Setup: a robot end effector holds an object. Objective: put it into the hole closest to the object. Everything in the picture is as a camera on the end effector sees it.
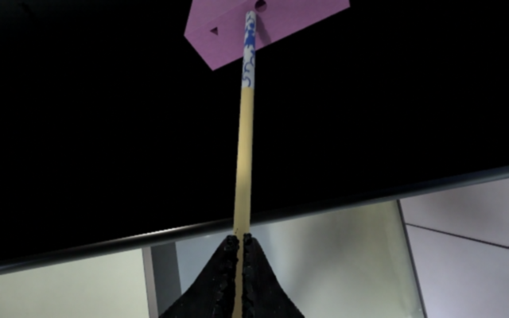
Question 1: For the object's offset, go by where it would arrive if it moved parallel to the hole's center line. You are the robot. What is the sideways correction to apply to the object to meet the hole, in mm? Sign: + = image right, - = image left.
+7.1 mm
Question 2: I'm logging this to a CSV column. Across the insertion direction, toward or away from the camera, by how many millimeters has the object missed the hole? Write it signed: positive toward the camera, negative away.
-2.6
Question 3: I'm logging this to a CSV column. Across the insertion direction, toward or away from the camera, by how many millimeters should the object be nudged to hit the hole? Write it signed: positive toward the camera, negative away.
2.6
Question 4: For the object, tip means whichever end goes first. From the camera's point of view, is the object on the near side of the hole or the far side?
The far side.
